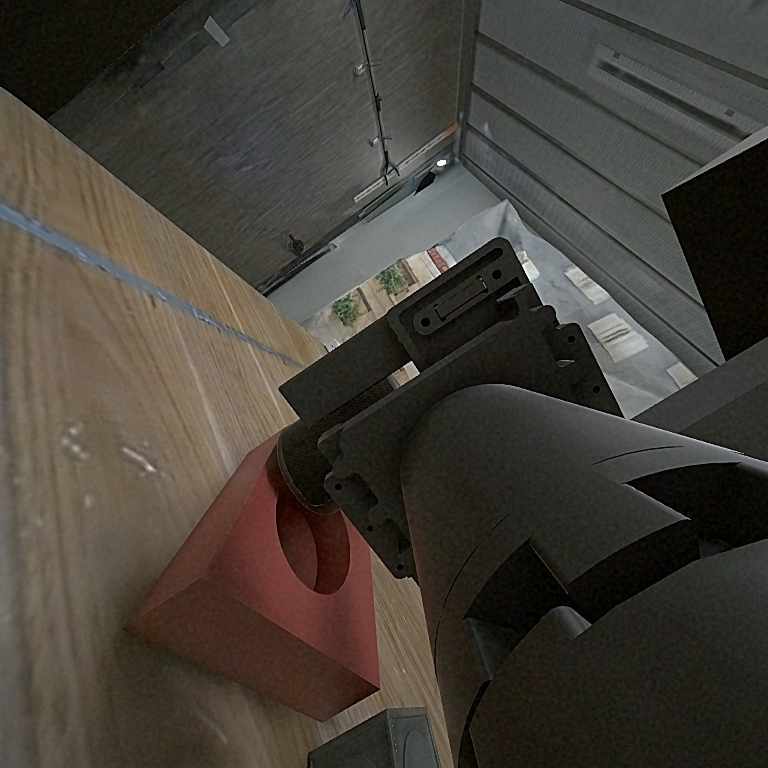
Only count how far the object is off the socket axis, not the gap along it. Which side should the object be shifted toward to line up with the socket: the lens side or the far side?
the lens side
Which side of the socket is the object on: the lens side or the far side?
the far side
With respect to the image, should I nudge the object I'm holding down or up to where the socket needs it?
down
